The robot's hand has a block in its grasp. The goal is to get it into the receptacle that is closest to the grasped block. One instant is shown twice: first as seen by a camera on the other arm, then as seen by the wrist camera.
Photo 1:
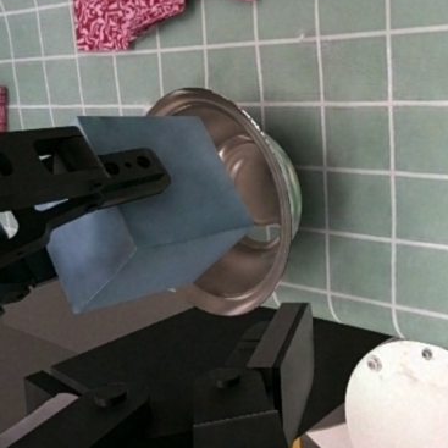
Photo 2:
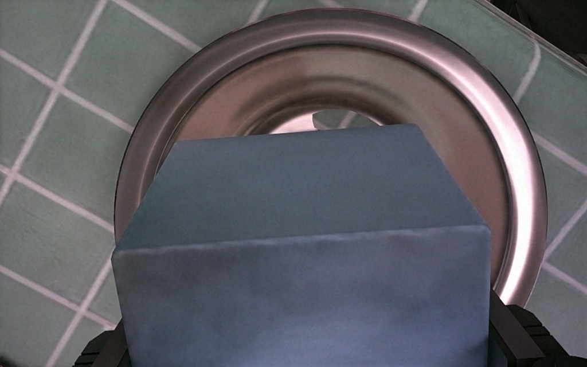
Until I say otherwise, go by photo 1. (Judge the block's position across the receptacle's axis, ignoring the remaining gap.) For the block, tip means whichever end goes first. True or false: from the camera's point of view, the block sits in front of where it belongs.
True
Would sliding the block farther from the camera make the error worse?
No
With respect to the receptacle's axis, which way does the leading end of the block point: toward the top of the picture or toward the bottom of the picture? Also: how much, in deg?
5° down
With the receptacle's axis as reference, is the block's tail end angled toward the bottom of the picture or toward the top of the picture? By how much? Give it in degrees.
5° up
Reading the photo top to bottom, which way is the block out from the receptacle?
Toward the top
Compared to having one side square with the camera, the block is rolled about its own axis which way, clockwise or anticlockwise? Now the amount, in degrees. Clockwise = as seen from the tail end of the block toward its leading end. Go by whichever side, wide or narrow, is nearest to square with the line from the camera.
27° anticlockwise
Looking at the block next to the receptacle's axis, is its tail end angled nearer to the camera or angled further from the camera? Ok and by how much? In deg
1° further
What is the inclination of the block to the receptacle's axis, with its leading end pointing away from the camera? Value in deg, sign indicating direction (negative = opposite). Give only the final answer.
-1
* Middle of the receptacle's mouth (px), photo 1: [202, 205]
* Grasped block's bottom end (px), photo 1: [195, 202]
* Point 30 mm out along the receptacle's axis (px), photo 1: [159, 215]
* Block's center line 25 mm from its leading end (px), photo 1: [156, 207]
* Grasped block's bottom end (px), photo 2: [305, 247]
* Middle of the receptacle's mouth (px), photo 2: [332, 233]
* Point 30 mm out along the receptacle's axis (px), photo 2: [339, 272]
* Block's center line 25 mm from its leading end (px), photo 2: [307, 290]
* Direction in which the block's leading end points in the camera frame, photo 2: [-0.01, -0.35, 0.94]
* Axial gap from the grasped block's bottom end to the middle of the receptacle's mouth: 0.0114 m
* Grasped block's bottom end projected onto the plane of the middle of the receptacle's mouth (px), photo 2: [304, 233]
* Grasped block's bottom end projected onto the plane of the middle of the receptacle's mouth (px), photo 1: [210, 198]
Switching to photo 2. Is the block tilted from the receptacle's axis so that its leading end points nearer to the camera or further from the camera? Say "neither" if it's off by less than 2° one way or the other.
Nearer
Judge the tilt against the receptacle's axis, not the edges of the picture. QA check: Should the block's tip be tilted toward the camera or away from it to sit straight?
The tip should be tilted 5° away from the camera.
